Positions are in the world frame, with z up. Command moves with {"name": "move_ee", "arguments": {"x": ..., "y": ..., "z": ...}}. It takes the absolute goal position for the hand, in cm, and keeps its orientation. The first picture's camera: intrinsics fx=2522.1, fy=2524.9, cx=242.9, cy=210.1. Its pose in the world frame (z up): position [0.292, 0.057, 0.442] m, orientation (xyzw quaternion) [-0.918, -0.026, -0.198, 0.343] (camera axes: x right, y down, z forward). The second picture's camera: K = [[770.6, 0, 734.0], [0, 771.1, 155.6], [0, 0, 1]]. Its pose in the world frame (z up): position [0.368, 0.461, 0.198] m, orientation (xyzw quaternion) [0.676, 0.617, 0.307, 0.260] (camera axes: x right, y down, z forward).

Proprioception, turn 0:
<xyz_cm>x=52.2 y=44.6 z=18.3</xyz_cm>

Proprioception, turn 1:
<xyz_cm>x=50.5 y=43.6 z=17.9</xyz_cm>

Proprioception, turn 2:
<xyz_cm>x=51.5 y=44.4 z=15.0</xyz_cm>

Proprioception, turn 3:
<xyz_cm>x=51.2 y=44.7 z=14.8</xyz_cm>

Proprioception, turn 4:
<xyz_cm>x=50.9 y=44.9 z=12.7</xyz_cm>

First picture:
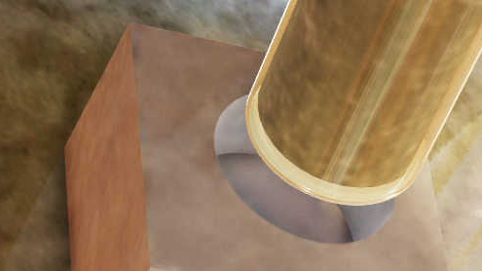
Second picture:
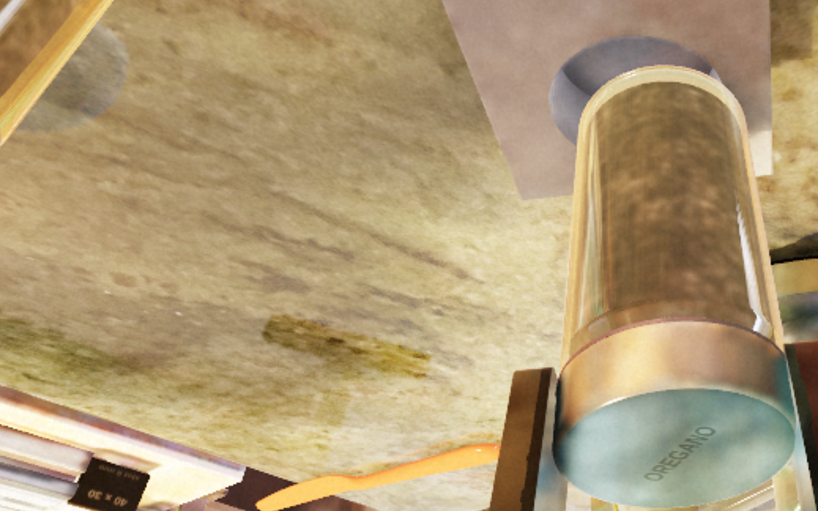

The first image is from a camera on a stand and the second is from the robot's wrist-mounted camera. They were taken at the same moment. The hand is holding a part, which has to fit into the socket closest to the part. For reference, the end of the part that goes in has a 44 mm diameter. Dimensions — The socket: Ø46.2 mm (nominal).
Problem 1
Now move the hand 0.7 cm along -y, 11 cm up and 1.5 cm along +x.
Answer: {"name": "move_ee", "arguments": {"x": 52.4, "y": 44.2, "z": 23.7}}
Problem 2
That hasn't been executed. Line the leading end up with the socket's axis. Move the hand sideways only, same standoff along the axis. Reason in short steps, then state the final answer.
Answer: Now at x=50.9 y=44.9 z=12.7
Move by x=-0.5 y=-0.6 z=0.0
x: 50.9 - 0.5 = 50.4
y: 44.9 - 0.6 = 44.3
z: 12.7 + 0.0 = 12.7
Final answer: {"name": "move_ee", "arguments": {"x": 50.4, "y": 44.3, "z": 12.7}}
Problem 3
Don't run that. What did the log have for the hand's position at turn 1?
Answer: x=50.5 y=43.6 z=17.9
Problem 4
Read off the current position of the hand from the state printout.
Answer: x=50.9 y=44.9 z=12.7
